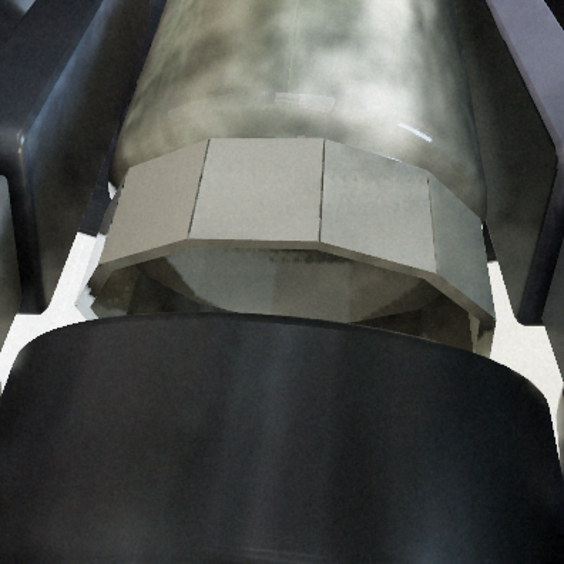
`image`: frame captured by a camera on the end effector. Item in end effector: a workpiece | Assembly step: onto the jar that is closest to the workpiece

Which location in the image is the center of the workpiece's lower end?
[279, 395]

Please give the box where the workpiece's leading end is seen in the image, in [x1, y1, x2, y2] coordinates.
[18, 309, 547, 448]

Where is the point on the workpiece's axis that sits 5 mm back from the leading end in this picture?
[272, 481]

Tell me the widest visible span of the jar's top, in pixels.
418

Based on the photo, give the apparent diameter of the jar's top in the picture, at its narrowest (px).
157

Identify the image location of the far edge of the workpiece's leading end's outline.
[275, 444]

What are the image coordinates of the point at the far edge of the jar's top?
[279, 397]

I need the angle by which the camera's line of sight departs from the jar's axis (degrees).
74

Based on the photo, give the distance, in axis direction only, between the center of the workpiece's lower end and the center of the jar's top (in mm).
4.2

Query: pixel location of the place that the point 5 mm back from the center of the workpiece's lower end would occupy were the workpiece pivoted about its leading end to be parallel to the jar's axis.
[272, 481]

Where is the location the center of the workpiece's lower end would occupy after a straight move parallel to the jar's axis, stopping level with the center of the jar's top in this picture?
[284, 334]

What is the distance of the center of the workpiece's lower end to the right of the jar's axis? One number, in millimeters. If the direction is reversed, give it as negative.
0.0

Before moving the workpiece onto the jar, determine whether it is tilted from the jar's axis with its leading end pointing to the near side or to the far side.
near side

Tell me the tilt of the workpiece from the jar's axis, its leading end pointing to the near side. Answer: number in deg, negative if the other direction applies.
3

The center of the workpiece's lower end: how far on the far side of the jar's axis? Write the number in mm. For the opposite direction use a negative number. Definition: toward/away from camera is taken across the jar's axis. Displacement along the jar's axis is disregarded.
0.1

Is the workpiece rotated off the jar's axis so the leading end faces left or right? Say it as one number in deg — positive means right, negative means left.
0
